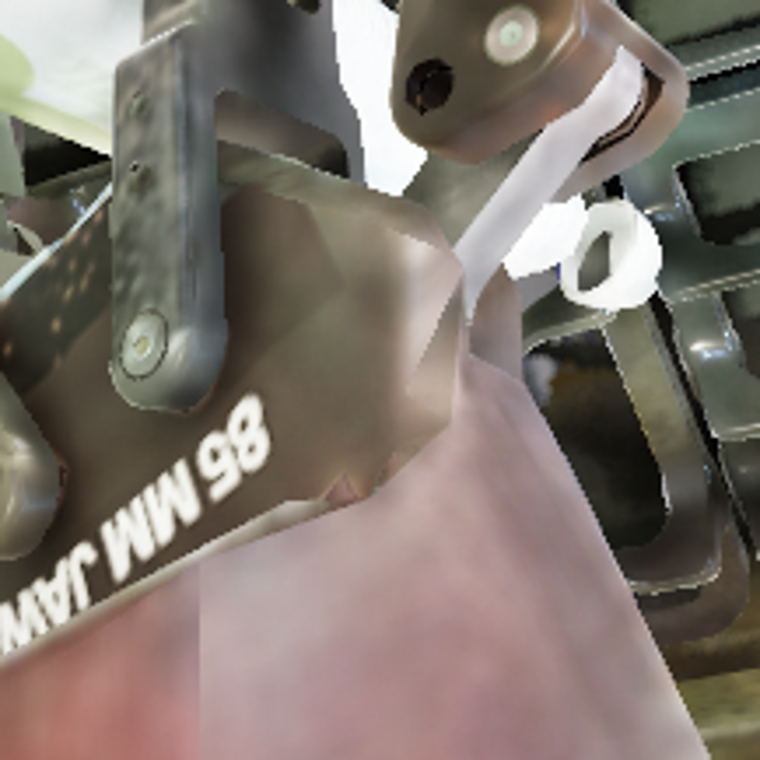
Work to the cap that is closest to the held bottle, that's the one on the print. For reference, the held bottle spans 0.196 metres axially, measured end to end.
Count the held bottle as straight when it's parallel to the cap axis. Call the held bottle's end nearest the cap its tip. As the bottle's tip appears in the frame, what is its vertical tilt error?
Tip tilted up

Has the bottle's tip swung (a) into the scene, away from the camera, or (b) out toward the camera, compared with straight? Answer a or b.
a

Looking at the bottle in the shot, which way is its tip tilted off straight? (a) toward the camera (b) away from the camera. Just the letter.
b

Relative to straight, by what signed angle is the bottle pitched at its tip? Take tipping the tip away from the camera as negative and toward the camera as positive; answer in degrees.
-19°

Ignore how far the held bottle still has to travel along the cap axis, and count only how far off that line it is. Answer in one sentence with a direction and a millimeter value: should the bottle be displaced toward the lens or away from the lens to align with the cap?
It should be displaced 12 mm away from the lens.

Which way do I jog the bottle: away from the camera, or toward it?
away

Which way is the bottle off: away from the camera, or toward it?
toward
